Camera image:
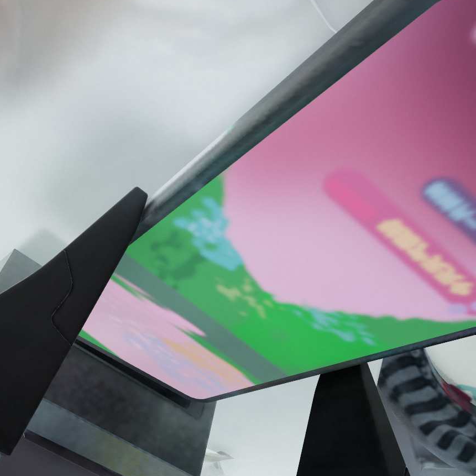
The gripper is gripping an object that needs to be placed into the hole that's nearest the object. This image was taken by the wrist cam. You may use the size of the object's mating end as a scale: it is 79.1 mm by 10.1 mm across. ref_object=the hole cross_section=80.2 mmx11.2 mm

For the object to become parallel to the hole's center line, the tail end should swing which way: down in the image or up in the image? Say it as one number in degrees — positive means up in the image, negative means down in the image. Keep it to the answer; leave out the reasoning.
-3
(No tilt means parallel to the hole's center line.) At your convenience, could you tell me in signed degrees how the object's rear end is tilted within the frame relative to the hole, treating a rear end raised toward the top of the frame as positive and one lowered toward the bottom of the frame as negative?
+3°
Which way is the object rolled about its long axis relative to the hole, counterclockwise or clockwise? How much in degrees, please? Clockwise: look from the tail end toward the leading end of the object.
0°
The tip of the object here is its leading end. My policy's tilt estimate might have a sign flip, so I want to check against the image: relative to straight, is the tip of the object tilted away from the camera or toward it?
The tip is tilted away from the camera.
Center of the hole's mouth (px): (118, 353)
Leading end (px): (123, 352)
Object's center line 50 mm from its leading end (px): (198, 316)
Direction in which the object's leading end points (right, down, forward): [-0.58, 0.38, 0.72]
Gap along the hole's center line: 4.0 mm
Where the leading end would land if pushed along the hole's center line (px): (118, 354)
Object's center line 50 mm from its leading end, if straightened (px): (209, 320)
